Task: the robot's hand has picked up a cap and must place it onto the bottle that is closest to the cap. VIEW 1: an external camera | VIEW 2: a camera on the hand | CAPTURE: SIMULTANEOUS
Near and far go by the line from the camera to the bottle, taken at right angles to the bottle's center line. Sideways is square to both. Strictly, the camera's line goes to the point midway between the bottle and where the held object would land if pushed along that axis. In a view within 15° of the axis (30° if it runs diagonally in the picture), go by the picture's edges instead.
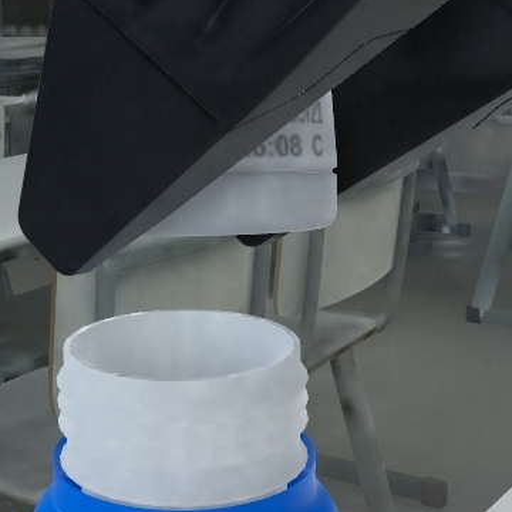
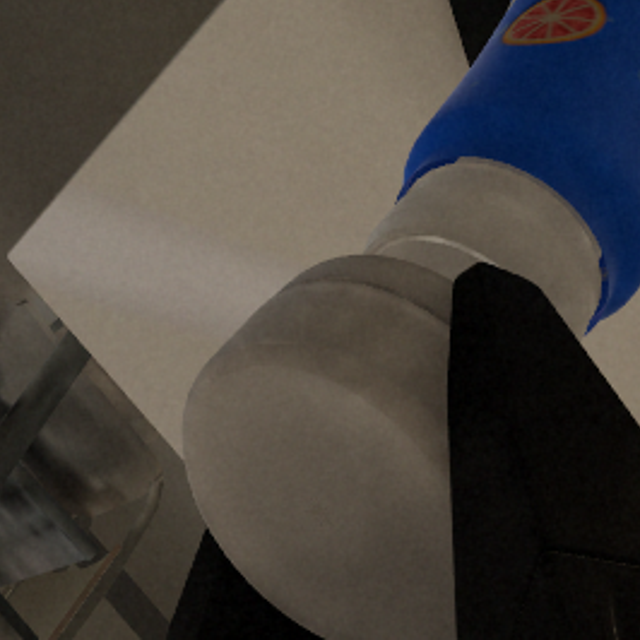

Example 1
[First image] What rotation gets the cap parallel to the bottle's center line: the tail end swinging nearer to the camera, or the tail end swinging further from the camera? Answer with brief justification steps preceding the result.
Leading end at (185, 227)
10 mm back along its center line: (184, 154)
If it were straight, that would be at (184, 155)
The difference has a component of 1.9 px further from the camera
At about 1.16 px/mm, that's 1.9 / 1.16 = 1.6 mm
Its tail end leans asin(1.6 / 10) = 9° that way, so its leading end points nearer to the camera
Answer: nearer
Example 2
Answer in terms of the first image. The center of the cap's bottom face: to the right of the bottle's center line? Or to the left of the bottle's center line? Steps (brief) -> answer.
Leading end at (185, 227), bottle at (181, 342)
Gap along the axis ≈ 15.7 mm
Pushed straight on, it lands at (187, 337)
Its miss has a component of 6.2 px to the right
Scale that way ≈ 7.2 px/mm
Offset = 6.2 / 7.2 = 0.9 mm
Answer: right
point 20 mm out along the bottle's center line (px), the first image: (178, 200)
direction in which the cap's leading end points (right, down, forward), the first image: [0.02, 1.00, 0.06]
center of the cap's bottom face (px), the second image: (405, 395)
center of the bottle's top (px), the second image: (450, 324)
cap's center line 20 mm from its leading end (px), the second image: (320, 510)
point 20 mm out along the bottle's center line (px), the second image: (381, 430)
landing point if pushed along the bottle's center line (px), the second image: (458, 314)
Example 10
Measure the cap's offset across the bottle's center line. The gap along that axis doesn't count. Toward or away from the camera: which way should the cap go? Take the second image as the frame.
Away from the camera
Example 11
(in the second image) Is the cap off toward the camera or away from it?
toward
